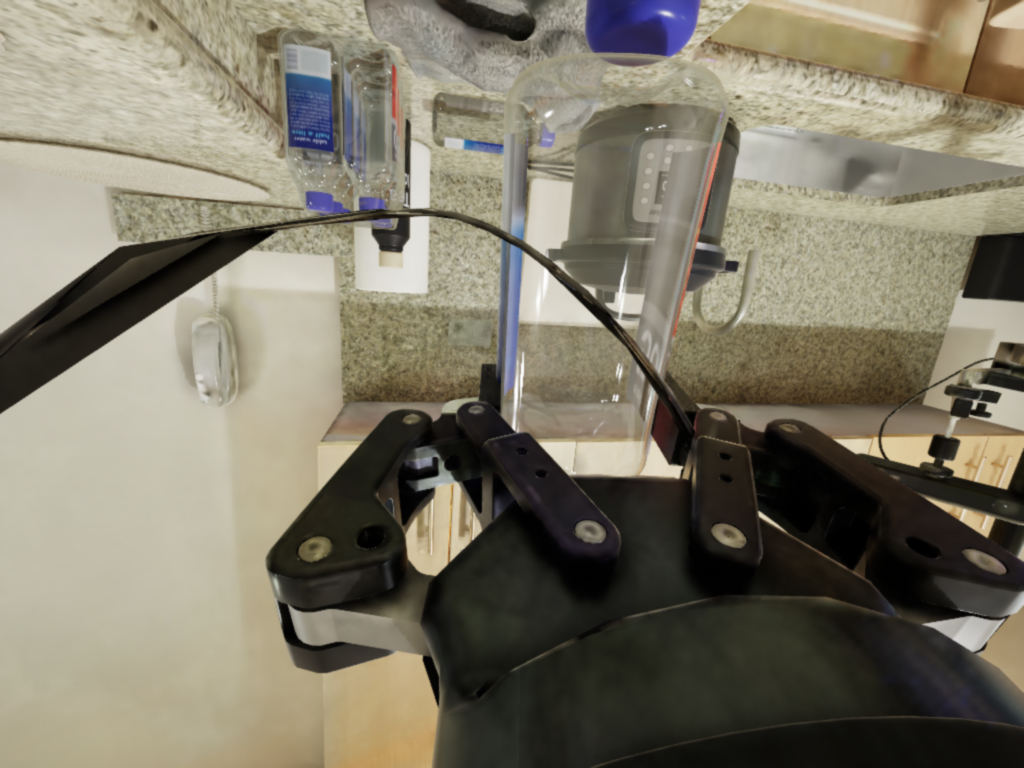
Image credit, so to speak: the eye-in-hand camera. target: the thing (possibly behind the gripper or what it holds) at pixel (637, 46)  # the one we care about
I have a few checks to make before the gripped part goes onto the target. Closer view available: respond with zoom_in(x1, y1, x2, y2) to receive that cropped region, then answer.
zoom_in(380, 0, 810, 430)
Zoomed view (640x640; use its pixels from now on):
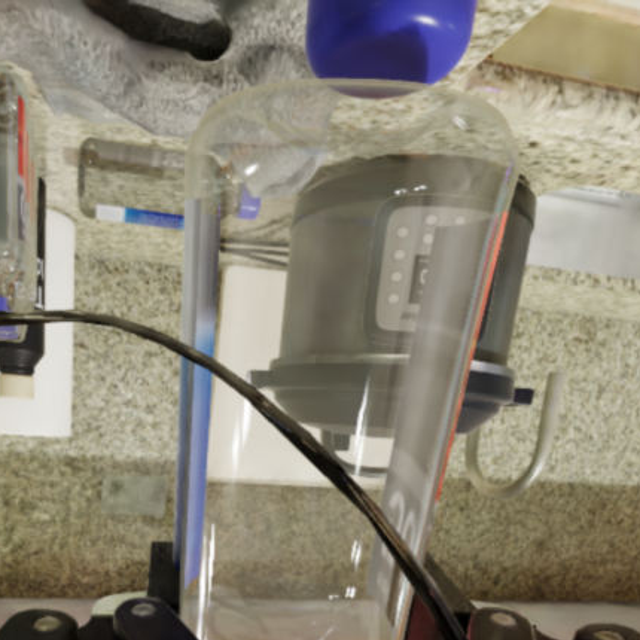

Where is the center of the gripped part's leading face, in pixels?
(348, 108)

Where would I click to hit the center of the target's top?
(382, 68)

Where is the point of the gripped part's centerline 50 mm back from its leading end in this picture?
(314, 372)

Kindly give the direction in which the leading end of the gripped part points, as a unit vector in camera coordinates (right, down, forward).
[0.05, -0.89, -0.45]

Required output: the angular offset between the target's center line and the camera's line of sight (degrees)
64°

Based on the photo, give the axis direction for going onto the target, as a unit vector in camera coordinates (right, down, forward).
[0.07, -0.97, -0.24]

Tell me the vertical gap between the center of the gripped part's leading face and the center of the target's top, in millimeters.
6.4 mm

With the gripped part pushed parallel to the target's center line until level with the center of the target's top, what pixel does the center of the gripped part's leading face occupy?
(352, 71)

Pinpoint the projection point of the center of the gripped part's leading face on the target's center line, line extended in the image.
(378, 106)

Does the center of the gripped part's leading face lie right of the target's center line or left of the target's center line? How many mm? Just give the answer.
left, 5.7 mm

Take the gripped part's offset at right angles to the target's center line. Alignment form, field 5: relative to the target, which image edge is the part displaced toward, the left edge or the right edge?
Left edge

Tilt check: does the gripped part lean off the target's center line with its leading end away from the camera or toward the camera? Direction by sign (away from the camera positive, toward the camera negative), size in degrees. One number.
-13

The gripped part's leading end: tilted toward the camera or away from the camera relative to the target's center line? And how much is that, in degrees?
toward, 13°

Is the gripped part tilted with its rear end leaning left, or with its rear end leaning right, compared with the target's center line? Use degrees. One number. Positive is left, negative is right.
1

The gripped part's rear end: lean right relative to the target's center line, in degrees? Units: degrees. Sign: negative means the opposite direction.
-1
